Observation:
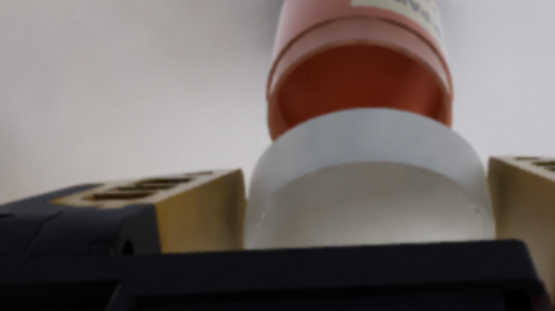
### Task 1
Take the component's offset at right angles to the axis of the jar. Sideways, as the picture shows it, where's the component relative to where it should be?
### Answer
Too far right
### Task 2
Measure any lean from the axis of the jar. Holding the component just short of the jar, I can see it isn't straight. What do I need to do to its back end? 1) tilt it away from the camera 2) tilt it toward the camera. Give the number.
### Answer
2
